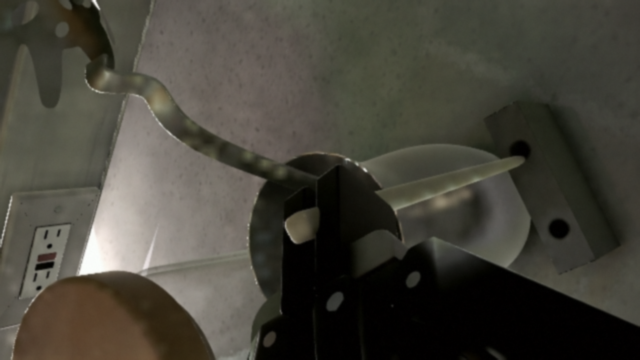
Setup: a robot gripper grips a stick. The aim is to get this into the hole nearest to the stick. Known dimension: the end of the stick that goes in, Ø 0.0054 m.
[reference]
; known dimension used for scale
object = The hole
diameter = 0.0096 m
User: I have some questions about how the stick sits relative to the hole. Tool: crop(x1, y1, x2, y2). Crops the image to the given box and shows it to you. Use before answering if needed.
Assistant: crop(470, 110, 570, 210)
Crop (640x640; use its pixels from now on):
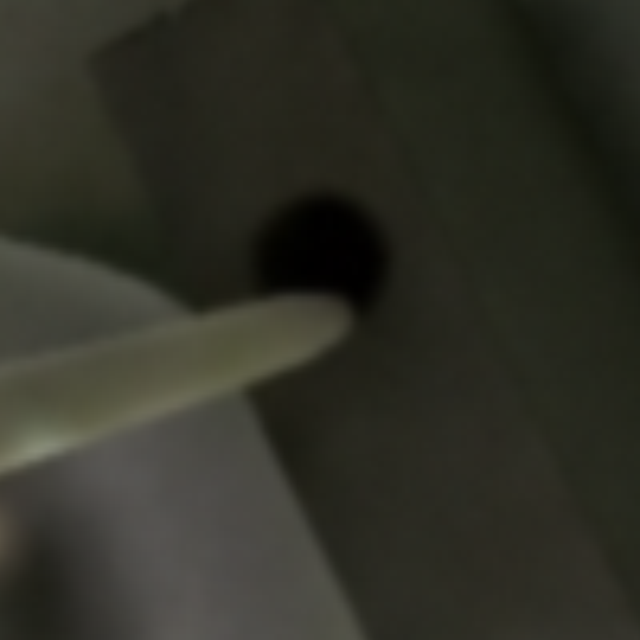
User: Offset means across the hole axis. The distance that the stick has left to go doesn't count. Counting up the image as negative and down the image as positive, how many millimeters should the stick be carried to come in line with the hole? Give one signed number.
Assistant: -4.4 mm
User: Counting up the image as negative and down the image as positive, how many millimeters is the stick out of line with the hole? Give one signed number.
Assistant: +4.4 mm
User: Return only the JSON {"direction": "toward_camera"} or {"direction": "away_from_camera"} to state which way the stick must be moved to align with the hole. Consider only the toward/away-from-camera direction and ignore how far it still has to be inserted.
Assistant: {"direction": "away_from_camera"}
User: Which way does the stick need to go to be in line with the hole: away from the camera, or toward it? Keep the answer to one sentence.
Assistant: It needs to go away from the camera.
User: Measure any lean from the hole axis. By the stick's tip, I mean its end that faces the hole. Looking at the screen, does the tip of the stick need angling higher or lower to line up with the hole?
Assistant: Lower
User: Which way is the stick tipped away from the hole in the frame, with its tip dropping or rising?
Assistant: rising
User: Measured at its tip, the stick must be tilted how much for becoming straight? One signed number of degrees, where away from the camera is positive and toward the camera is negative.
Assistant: -7°
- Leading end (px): (338, 315)
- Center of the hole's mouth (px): (320, 260)
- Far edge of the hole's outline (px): (260, 265)
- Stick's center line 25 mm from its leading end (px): (266, 337)
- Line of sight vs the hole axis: 19 degrees
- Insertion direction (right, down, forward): [0.57, -0.05, 0.82]
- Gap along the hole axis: 2.3 mm
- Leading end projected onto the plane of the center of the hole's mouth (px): (348, 314)
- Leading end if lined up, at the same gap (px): (310, 261)
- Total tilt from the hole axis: 7 degrees
